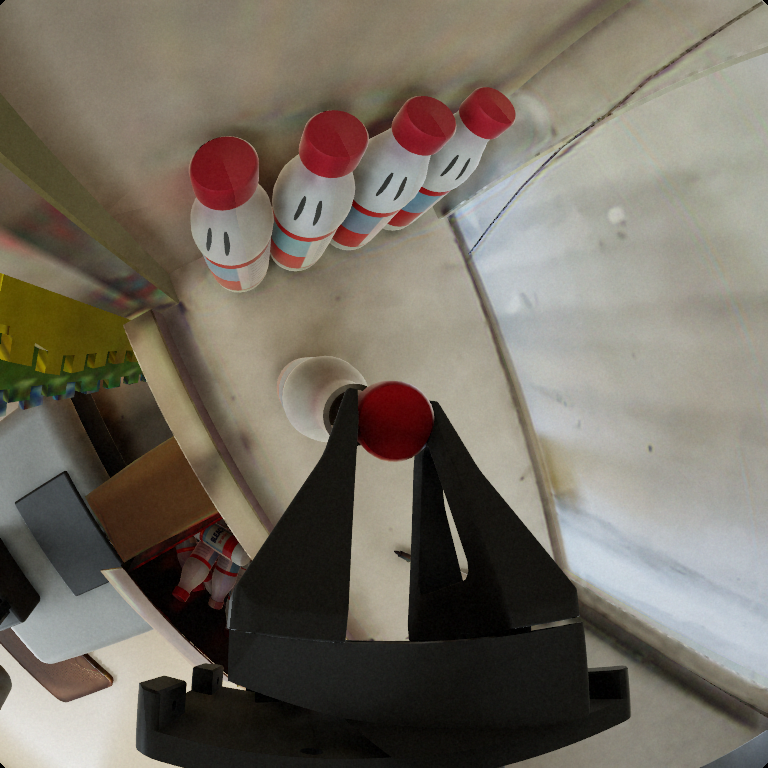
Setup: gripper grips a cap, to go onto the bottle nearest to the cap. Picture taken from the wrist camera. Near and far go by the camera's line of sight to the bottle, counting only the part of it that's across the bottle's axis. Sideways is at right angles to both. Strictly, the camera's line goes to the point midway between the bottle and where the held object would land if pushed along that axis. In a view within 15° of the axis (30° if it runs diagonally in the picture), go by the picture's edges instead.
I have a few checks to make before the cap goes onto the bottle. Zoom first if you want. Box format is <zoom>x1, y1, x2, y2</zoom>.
<zoom>250, 320, 460, 530</zoom>
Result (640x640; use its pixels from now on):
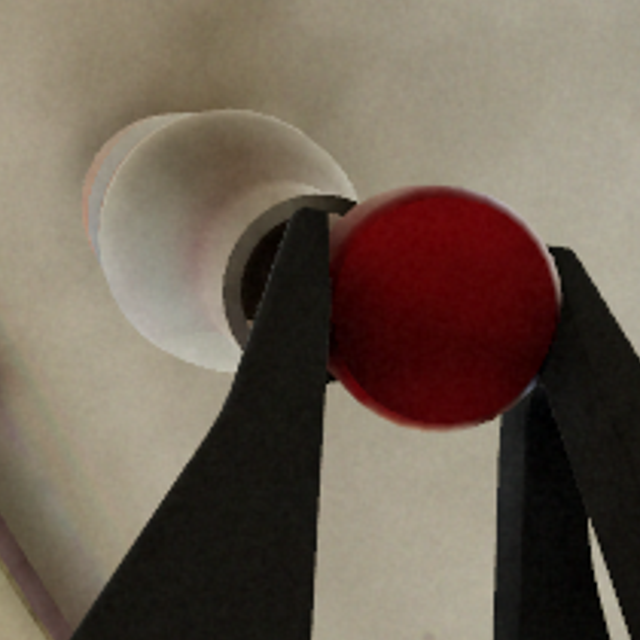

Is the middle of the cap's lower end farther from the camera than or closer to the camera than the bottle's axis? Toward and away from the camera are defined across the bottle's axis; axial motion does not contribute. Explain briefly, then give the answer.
Leading end at [419, 300], bottle at [318, 290]
Gap along the axis ≈ 3.2 mm
Pushed straight on, it lands at [410, 296]
Its miss has a component of 85.0 px farther from the camera
Scale that way ≈ 8.56 px/mm
Offset = 85.0 / 8.56 = 9.9 mm
So: Farther

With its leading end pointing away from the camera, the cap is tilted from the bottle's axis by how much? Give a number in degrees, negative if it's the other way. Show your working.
If it were straight, the cap would be seen about 21° from end-on
It's seen about 11° from end-on
Its back end leans 21 - 11 = 10° closer to the camera, so its leading end points farther from the camera
So: 10

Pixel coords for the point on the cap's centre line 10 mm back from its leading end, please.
[437, 307]

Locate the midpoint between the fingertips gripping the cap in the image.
[423, 257]

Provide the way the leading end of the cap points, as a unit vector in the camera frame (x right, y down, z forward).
[-0.17, 0.01, 0.99]

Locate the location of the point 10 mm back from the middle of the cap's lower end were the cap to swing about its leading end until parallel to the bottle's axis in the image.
[452, 314]
